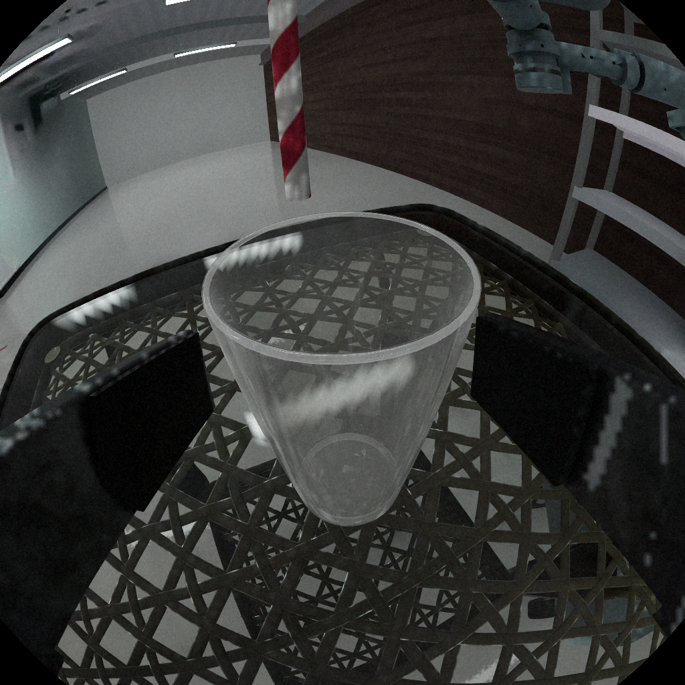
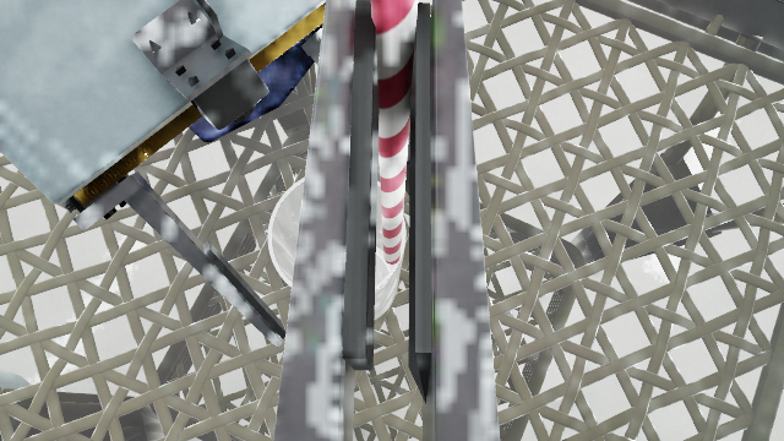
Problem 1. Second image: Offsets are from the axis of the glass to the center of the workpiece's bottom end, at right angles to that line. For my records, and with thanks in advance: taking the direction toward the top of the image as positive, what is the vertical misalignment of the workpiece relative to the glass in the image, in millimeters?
-11.2 mm
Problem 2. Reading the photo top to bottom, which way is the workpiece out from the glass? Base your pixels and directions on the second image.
Toward the bottom
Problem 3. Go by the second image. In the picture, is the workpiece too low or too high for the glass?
It's too low in the picture.
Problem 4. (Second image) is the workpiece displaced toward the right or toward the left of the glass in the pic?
toward the right
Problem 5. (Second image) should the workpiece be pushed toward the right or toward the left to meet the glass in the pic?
toward the left
